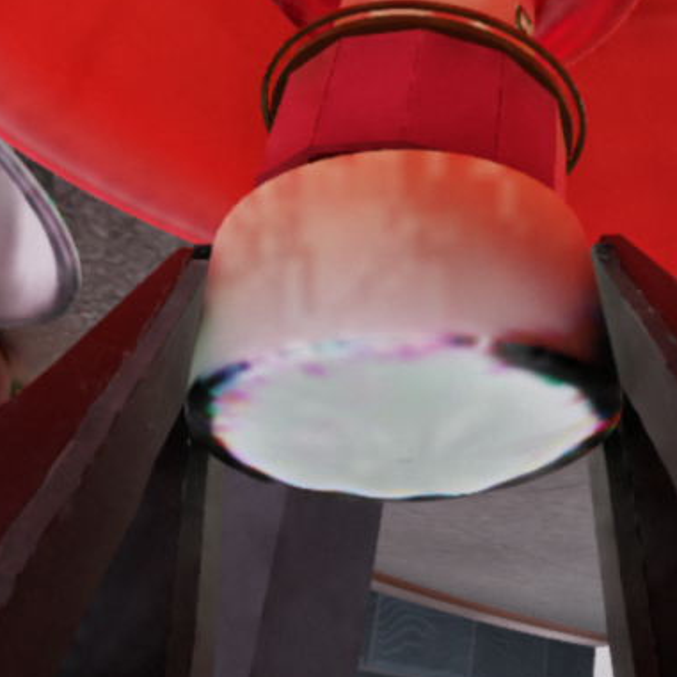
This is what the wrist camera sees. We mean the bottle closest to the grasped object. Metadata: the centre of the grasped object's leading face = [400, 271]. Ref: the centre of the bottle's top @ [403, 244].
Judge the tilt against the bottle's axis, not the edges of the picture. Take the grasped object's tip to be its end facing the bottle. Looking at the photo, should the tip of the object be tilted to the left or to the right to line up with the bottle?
To the right.
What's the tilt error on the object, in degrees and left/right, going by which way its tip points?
8° left
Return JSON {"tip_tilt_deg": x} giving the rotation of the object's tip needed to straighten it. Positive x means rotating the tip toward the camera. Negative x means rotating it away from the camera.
{"tip_tilt_deg": 4}
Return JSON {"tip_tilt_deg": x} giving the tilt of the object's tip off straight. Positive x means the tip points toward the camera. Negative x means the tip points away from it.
{"tip_tilt_deg": -4}
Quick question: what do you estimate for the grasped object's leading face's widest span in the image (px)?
374
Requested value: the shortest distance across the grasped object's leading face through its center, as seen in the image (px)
212
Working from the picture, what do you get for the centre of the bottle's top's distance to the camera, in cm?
10.3 cm
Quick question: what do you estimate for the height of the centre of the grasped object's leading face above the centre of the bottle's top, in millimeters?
4.1
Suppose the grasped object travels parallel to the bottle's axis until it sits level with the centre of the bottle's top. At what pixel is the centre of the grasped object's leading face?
[404, 243]
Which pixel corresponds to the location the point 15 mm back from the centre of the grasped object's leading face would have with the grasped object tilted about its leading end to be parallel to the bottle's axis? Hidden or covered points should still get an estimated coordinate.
[382, 382]
